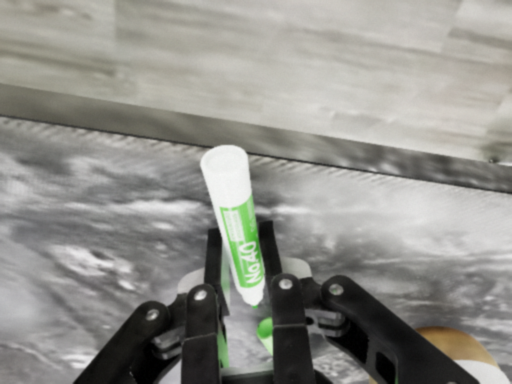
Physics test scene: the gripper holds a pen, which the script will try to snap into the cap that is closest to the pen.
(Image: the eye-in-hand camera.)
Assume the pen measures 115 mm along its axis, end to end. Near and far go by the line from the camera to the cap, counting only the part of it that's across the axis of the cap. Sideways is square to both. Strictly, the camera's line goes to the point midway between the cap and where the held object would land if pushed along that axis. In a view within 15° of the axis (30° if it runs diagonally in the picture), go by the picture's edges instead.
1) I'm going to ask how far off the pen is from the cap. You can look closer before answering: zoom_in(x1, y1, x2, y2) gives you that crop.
zoom_in(200, 264, 320, 384)
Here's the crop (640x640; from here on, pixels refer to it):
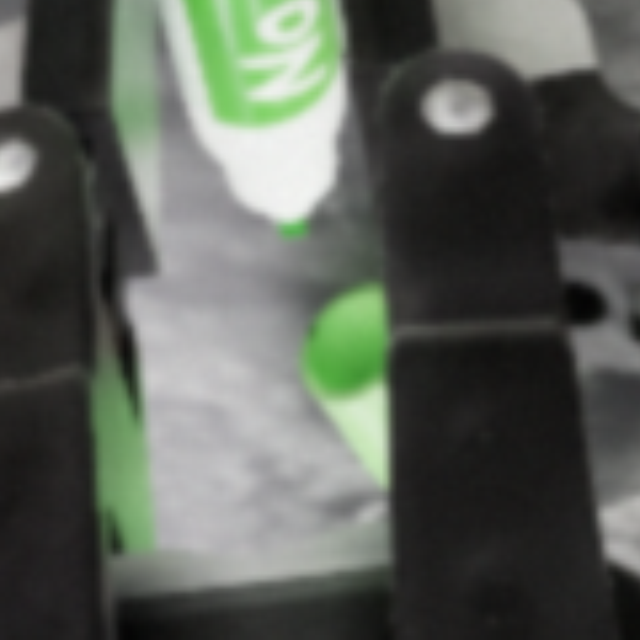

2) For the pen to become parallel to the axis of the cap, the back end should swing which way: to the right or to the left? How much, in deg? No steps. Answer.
left, 14 degrees

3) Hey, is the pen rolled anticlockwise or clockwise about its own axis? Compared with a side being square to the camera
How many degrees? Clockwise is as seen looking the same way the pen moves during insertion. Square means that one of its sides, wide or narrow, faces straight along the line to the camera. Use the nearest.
Hard to tell from this view: somewhere between 32 degrees clockwise and 3 degrees clockwise. I'd look again from closer, or from another side.

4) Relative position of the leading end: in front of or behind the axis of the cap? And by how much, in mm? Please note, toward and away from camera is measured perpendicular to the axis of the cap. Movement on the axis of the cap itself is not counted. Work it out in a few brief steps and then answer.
Leading end at [293, 225], cap at [354, 341]
Gap along the axis ≈ 23.2 mm
Pushed straight in, it lands at [393, 335]
Its miss has a component of 23.8 px toward the viewer
Scale that way ≈ 6.21 px/mm
Offset = 23.8 / 6.21 = 3.8 mm
Final answer: in front, 3.8 mm

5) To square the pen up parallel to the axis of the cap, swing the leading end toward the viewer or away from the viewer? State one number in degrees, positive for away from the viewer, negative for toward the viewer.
-24

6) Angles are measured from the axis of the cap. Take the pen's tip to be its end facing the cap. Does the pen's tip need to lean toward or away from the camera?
It needs to lean toward the camera.

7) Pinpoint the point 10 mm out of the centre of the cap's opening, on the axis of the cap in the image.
[312, 295]

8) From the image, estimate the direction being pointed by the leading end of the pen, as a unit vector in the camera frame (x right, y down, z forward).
[0.10, 0.70, 0.70]
